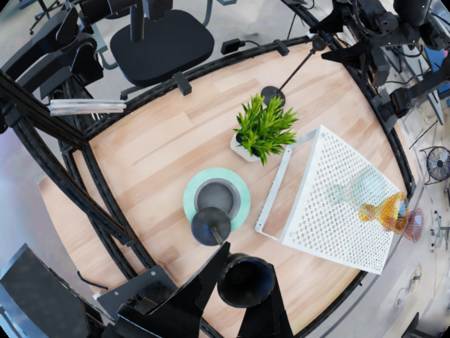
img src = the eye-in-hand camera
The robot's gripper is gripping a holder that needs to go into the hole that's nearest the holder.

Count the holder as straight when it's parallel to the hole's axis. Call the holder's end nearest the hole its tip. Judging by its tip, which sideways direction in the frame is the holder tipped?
Right

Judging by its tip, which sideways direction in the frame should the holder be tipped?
Left

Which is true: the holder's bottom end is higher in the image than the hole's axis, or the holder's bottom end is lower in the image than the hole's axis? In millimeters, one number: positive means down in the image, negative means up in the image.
+43.3

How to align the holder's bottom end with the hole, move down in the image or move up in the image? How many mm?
43.3 mm up

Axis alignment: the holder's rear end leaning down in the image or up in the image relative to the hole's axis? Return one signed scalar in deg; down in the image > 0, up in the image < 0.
0

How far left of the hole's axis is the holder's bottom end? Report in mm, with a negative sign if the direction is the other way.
+11.9

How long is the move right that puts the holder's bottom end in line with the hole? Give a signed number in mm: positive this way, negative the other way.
+11.9

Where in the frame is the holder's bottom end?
(211, 226)

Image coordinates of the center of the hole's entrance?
(217, 201)

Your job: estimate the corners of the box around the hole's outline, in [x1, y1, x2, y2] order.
[197, 181, 237, 222]

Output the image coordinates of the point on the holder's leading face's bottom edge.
(211, 245)

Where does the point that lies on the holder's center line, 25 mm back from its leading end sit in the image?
(212, 228)

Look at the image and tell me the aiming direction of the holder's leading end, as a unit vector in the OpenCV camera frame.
[-0.16, 0.16, 0.98]

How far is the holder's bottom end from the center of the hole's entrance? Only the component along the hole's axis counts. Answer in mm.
Hard to tell from nearly end-on: about 0 to 12 mm. A look from the side would settle it.

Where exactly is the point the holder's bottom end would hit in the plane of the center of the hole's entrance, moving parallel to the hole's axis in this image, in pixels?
(211, 226)

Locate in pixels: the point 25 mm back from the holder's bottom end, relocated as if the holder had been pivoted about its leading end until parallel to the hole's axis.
(212, 228)
